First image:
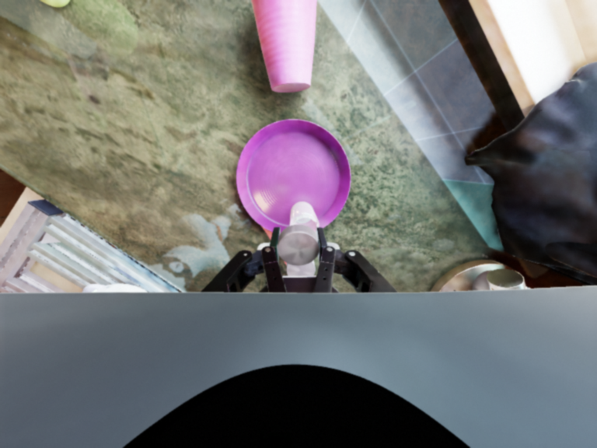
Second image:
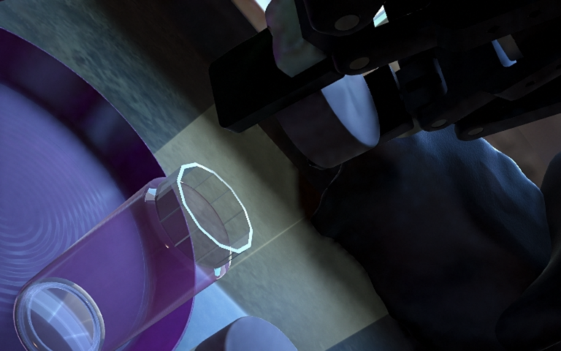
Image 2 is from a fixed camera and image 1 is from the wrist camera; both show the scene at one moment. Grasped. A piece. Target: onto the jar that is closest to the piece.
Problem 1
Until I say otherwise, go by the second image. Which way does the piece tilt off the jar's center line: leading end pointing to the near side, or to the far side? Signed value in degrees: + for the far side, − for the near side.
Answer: +7

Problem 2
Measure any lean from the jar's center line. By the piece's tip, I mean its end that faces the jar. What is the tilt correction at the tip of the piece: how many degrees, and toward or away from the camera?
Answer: 7° toward the camera

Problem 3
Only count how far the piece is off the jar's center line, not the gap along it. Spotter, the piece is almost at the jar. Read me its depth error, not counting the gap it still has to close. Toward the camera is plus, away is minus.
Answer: +6 mm

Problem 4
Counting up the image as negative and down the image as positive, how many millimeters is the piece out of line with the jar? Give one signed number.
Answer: -9 mm

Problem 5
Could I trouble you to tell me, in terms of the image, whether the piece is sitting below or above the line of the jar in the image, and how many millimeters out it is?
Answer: Above, 9 mm
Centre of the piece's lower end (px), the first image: [298, 241]
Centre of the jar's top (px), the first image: [305, 229]
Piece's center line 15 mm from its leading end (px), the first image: [298, 250]
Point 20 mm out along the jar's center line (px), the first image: [306, 235]
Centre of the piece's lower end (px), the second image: [302, 104]
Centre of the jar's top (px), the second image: [216, 206]
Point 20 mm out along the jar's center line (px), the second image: [259, 174]
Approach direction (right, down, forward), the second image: [-0.75, 0.55, 0.36]
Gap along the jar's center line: 48 mm
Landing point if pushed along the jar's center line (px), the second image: [192, 190]
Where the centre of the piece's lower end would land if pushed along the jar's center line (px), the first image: [297, 226]
